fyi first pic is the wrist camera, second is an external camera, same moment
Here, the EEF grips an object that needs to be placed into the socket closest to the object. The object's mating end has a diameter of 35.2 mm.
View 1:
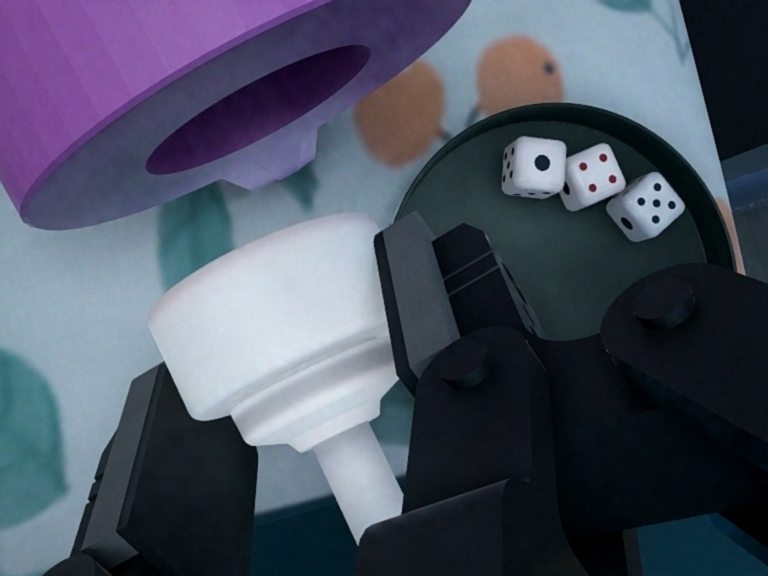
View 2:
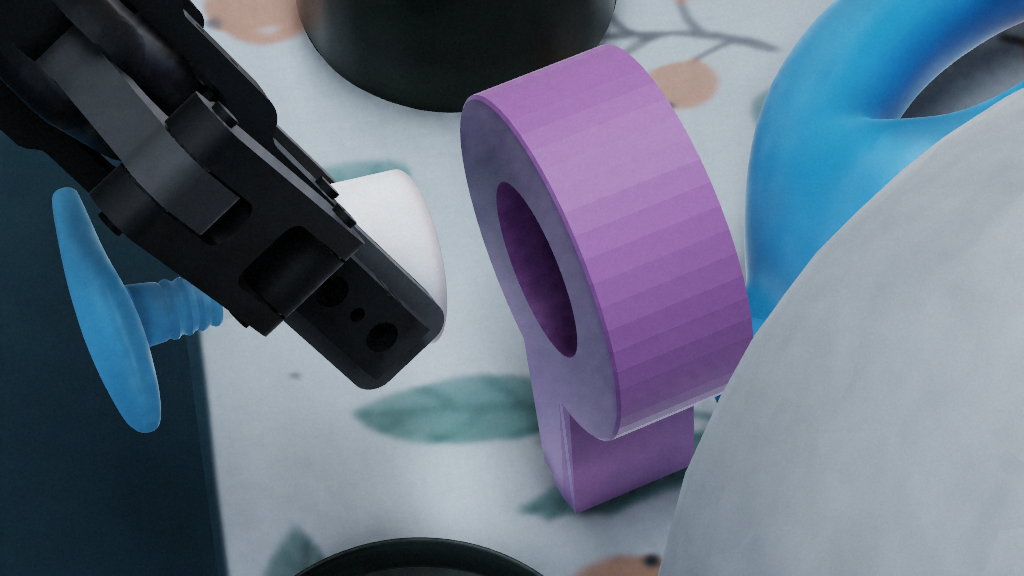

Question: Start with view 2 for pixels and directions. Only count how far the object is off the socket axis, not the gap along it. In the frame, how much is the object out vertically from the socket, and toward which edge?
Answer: 11.5 mm, toward the top edge

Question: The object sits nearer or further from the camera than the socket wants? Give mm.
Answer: Further, 2.8 mm.

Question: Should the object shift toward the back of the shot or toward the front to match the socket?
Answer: Toward the front

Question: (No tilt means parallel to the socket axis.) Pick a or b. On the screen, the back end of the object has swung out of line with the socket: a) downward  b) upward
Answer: b

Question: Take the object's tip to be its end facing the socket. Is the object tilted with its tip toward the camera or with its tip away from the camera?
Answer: It's tilted 7° with its tip away from the camera.

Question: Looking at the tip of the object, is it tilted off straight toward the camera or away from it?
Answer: Away
